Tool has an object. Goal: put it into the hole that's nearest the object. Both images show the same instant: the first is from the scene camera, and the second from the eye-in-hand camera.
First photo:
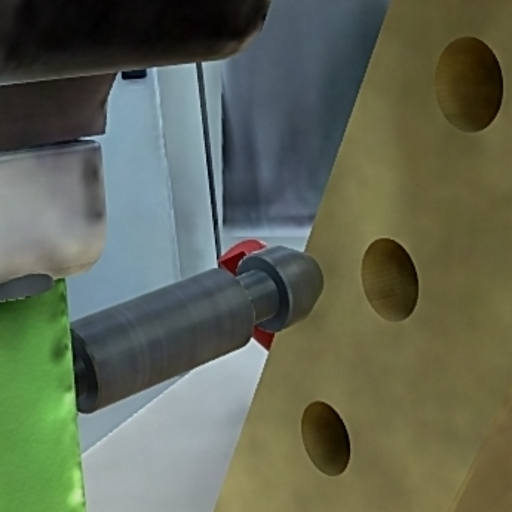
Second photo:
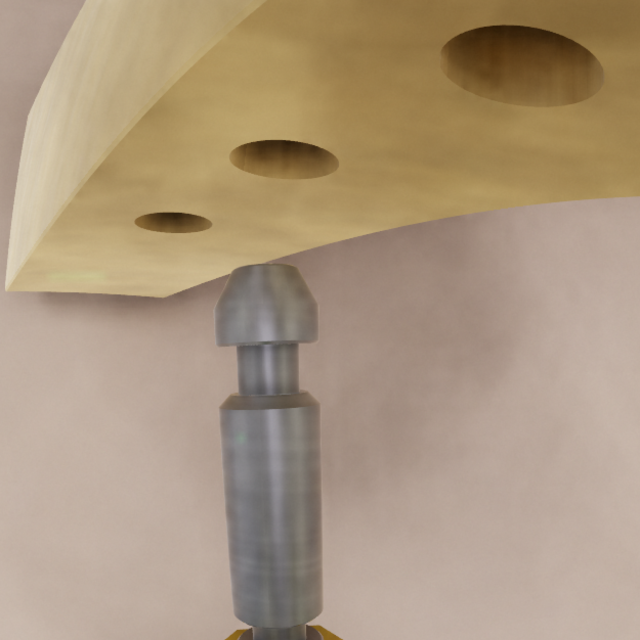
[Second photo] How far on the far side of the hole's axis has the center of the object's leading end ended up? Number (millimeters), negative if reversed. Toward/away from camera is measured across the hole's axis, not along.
-2.8
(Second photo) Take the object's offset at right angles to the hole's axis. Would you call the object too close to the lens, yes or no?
Yes
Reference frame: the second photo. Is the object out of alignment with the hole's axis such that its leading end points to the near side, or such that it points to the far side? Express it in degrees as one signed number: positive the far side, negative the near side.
-5
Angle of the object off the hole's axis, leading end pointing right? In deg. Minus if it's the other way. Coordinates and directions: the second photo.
-6
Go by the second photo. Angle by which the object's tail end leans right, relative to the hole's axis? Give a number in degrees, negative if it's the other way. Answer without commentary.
6
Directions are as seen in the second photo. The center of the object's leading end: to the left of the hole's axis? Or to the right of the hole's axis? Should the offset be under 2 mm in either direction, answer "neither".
neither
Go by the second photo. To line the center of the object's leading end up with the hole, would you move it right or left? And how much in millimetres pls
Right, 0.8 mm
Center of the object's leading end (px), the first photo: [307, 275]
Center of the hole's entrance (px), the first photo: [389, 280]
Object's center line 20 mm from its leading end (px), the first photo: [185, 324]
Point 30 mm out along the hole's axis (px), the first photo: [198, 325]
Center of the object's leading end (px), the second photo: [265, 267]
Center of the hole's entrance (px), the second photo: [284, 161]
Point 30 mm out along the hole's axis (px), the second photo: [259, 437]
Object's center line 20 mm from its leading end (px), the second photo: [271, 464]
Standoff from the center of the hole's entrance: 12.9 mm
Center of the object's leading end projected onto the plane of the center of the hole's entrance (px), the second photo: [277, 150]
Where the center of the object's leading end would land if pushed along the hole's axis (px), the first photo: [384, 258]
